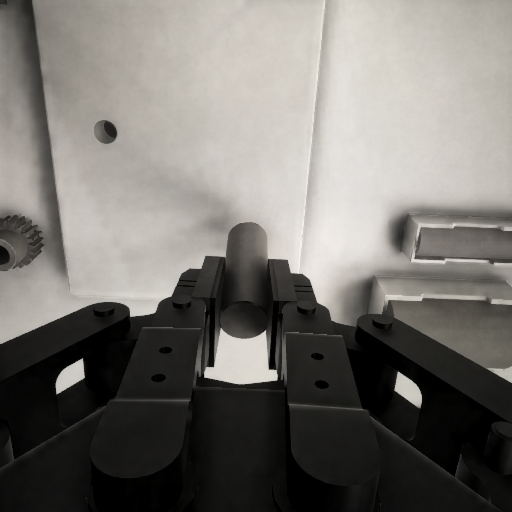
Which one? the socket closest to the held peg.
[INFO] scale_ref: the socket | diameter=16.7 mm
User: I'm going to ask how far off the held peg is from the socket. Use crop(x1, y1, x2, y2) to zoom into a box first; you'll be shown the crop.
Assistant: crop(160, 150, 350, 340)
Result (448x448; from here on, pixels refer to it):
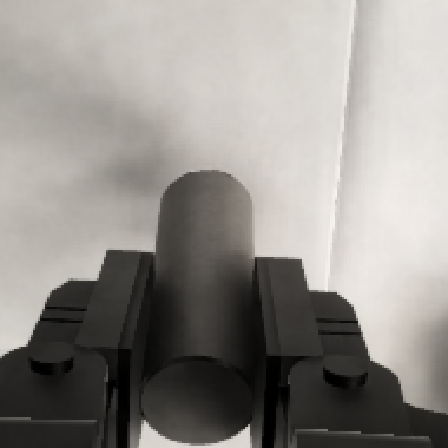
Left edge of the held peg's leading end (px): (159, 208)
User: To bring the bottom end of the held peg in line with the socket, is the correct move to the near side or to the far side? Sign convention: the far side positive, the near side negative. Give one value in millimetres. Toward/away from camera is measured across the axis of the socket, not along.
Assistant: 6
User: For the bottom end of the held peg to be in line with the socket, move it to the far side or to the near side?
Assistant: Far side
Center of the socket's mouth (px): (206, 212)
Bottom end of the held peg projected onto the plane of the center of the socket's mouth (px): (207, 181)
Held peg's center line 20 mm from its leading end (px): (203, 277)
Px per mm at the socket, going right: 5.4
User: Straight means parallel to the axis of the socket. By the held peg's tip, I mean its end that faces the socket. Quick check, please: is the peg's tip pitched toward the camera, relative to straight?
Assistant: Yes
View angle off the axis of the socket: 22°
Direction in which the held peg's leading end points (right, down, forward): [0.01, -0.56, 0.83]
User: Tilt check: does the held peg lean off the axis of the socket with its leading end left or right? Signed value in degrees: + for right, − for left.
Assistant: 1
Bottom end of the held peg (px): (206, 209)
